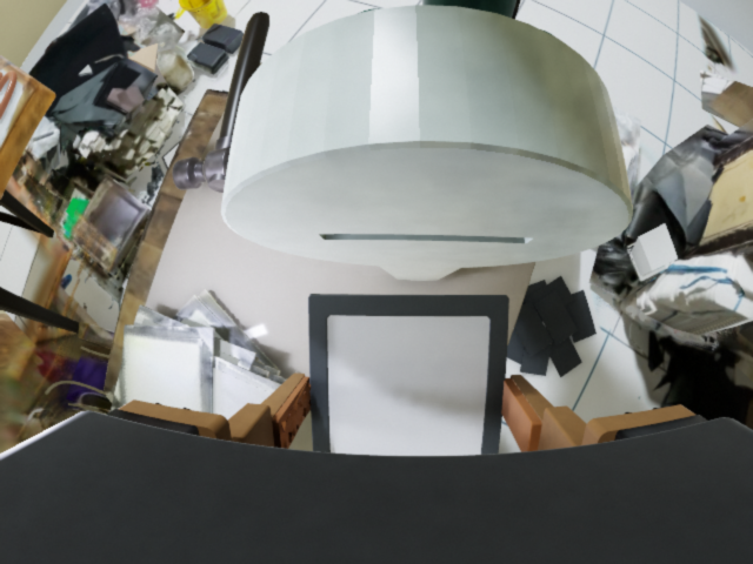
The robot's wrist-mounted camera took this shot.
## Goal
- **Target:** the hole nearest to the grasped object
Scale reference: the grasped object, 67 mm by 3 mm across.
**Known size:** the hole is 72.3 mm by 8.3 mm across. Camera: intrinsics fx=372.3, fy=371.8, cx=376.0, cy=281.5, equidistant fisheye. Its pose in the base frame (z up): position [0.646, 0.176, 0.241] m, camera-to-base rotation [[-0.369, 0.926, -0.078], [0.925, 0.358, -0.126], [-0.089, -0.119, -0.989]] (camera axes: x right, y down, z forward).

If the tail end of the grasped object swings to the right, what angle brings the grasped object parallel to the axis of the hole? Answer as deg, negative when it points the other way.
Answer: -0.6
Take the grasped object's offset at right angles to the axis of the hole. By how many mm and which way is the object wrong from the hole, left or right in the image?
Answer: 6 mm left
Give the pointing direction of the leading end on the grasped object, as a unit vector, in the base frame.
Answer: [-0.93, -0.35, 0.14]
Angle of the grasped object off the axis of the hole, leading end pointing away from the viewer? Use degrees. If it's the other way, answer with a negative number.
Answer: -7.9
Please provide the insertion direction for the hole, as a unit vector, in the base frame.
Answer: [-0.94, -0.34, 0.00]
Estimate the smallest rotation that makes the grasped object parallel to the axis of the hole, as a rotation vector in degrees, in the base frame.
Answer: [3, -7, -1]
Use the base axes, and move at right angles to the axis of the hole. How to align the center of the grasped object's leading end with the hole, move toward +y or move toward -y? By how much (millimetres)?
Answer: +y, 5 mm
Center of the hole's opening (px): (426, 237)
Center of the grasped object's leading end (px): (409, 294)
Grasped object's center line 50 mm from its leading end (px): (406, 436)
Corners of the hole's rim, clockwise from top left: (318, 234), (533, 238), (526, 243), (323, 239)
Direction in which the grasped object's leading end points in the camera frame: [0.00, -1.00, -0.02]
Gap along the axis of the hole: 19 mm
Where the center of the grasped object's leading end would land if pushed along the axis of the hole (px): (409, 237)
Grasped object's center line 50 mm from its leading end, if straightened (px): (404, 443)
